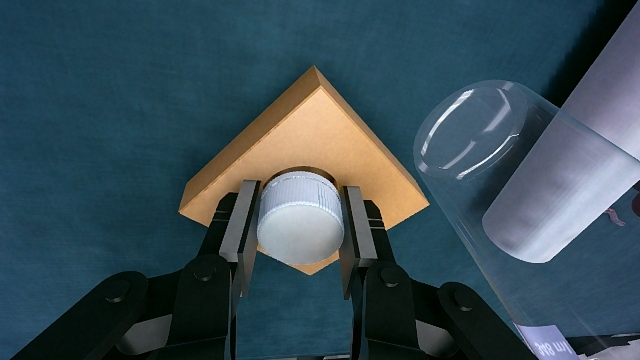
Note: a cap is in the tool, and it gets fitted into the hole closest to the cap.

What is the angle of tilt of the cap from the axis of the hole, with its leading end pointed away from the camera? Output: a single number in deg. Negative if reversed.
8
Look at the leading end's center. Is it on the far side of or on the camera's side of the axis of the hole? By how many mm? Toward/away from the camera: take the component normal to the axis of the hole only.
Camera's side, 2.3 mm
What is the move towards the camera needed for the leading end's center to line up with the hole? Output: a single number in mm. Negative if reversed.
-2.3
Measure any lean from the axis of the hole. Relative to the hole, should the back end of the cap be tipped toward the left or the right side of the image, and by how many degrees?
Toward the right side, 6 degrees
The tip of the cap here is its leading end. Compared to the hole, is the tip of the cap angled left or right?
Right.
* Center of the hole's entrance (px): x=300, y=197
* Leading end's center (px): x=300, y=204
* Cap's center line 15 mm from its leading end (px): x=299, y=230
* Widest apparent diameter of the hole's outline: 80 px
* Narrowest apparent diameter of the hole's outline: 56 px
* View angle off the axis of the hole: 45°
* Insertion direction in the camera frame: [-0.15, -0.66, 0.74]
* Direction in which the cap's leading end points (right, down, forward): [-0.03, -0.56, 0.83]
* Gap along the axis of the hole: 6.3 mm
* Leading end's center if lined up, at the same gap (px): x=301, y=208
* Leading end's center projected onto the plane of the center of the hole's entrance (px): x=299, y=193
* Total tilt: 10°
